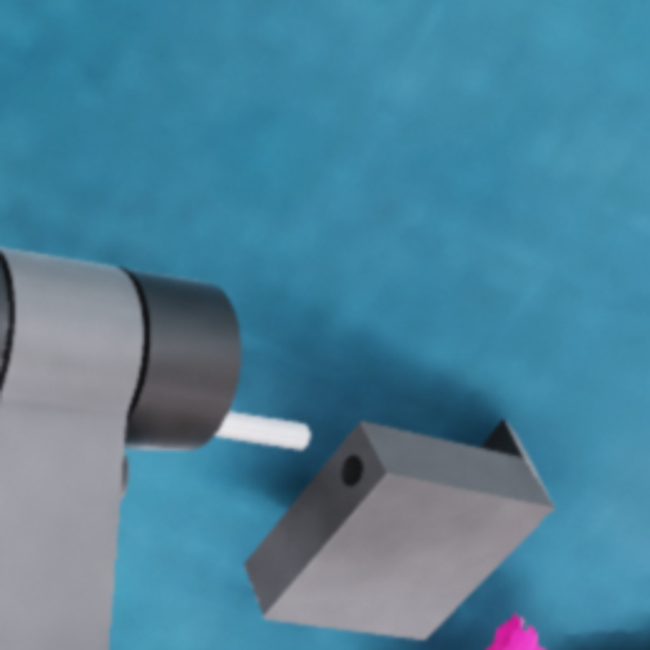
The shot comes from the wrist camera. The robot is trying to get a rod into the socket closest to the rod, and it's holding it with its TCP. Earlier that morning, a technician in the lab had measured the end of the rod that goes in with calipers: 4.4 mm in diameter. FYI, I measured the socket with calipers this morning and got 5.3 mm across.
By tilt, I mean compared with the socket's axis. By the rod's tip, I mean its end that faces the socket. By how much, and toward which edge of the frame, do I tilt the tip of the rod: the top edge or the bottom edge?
2° toward the bottom edge

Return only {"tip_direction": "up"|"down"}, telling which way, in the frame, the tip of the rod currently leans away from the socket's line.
{"tip_direction": "up"}

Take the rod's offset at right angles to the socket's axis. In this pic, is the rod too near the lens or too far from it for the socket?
Too far

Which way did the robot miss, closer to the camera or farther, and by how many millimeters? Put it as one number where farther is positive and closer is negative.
+6.7 mm

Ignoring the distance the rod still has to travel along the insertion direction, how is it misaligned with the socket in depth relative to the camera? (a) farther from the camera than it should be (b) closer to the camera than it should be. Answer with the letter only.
a

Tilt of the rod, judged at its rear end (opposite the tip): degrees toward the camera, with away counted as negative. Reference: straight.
-4°

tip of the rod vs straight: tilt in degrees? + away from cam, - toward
-4°

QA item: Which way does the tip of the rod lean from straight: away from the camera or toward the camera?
The tip leans 4° toward the camera.

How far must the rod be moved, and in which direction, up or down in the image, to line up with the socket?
3.9 mm down

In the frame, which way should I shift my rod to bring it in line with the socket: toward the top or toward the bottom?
bottom

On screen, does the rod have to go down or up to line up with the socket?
Down
